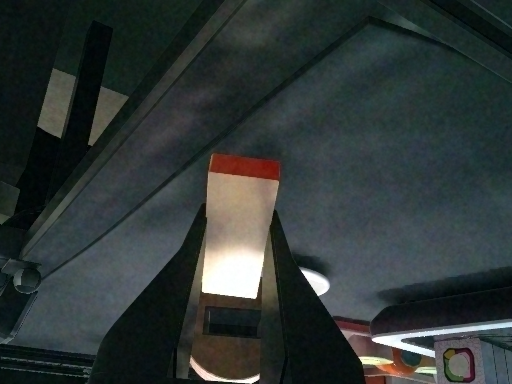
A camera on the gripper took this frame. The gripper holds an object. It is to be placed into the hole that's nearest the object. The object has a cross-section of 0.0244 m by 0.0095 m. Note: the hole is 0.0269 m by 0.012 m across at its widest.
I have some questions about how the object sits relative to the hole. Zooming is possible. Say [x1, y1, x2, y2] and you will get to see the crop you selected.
[110, 90, 370, 350]
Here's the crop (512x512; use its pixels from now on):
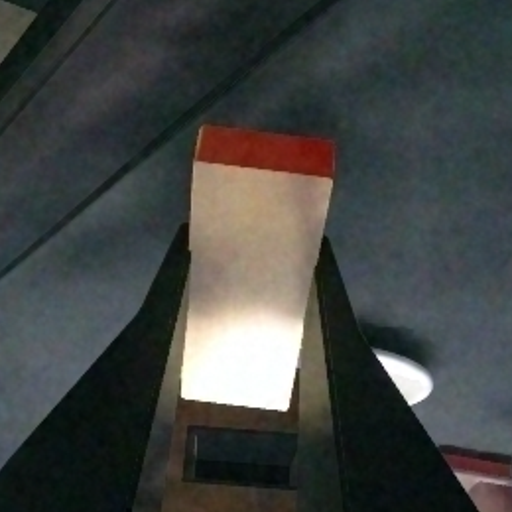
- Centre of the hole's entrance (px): (248, 457)
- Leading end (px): (236, 387)
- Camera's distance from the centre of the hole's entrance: 26.4 cm
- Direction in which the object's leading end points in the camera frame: [-0.10, 0.68, 0.72]
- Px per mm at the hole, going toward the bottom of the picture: 4.1
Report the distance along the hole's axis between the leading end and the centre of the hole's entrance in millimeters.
Hard to tell from nearly end-on: roughly 10 to 38 mm. A side view would settle it.
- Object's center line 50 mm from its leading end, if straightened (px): (247, 317)
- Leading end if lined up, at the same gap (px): (254, 433)
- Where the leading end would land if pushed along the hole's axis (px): (232, 415)
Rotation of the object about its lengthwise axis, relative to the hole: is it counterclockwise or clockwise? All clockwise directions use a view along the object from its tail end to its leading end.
Clockwise
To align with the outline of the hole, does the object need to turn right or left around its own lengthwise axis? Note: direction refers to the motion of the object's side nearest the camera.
Right
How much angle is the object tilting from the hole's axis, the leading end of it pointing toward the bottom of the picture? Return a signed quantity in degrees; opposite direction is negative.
18
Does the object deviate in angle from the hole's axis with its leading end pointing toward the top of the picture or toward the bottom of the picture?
Down
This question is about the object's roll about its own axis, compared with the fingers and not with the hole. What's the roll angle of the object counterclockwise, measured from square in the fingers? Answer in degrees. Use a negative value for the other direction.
-2
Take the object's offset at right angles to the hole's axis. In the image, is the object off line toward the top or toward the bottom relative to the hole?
Toward the top
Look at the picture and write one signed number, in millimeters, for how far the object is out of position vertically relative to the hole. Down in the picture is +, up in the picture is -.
-10.5 mm
